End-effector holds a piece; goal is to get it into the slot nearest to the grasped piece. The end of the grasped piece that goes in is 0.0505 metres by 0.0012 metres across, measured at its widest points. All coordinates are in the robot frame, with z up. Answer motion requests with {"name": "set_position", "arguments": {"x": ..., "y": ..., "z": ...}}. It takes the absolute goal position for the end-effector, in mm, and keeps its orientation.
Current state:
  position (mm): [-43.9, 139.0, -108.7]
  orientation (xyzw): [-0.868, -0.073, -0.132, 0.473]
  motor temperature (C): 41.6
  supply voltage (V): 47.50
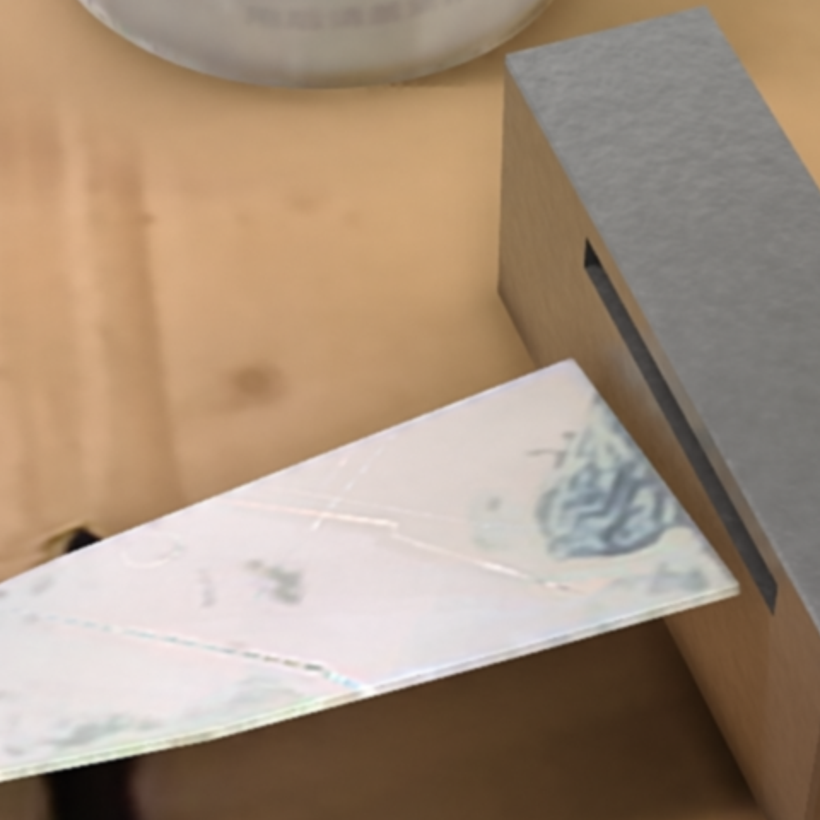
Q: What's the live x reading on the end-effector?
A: -43.9

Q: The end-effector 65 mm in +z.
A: {"name": "set_position", "arguments": {"x": -43.9, "y": 139.0, "z": -43.7}}
